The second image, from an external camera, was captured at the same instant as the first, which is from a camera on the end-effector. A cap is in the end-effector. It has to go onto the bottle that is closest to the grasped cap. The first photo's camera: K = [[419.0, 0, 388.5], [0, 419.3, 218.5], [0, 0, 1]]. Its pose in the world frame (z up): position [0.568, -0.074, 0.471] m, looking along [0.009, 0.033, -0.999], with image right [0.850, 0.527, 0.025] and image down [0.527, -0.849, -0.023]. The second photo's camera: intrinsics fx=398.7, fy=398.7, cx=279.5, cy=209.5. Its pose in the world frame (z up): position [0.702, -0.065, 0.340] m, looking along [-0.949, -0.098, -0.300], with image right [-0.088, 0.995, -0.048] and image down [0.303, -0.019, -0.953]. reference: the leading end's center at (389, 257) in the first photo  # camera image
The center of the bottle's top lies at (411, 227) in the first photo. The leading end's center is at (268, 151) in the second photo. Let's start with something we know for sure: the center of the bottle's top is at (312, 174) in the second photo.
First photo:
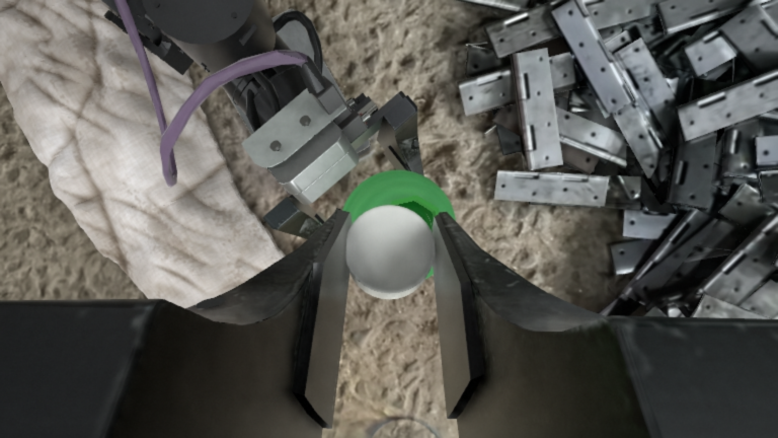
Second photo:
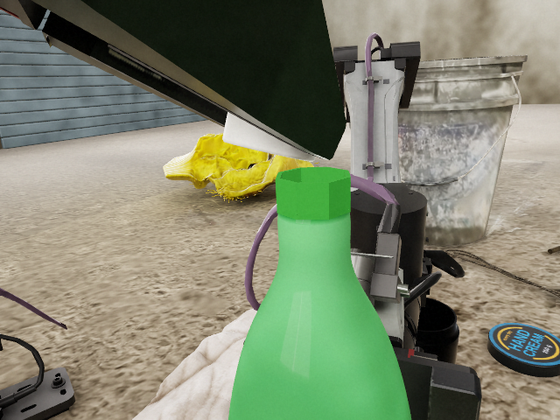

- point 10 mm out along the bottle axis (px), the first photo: (414, 227)
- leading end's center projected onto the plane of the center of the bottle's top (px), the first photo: (388, 256)
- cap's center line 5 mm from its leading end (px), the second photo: (271, 136)
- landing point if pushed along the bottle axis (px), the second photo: (269, 174)
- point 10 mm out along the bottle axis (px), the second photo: (312, 142)
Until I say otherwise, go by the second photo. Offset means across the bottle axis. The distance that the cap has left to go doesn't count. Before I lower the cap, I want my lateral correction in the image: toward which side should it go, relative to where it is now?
The right.
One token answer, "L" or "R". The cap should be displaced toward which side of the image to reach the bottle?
R
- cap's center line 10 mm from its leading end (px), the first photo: (389, 250)
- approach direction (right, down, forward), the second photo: [0.05, 0.95, 0.30]
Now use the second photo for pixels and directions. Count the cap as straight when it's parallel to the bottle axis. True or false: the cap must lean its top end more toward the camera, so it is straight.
True
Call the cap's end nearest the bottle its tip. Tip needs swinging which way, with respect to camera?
Away from the camera.
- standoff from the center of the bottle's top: 7.4 mm
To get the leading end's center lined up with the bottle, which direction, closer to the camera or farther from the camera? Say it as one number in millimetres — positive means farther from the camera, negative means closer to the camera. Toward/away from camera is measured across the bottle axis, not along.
-2.7
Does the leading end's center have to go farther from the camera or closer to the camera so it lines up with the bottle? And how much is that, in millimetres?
2.7 mm closer
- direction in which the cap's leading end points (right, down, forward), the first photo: [-0.02, 0.32, 0.95]
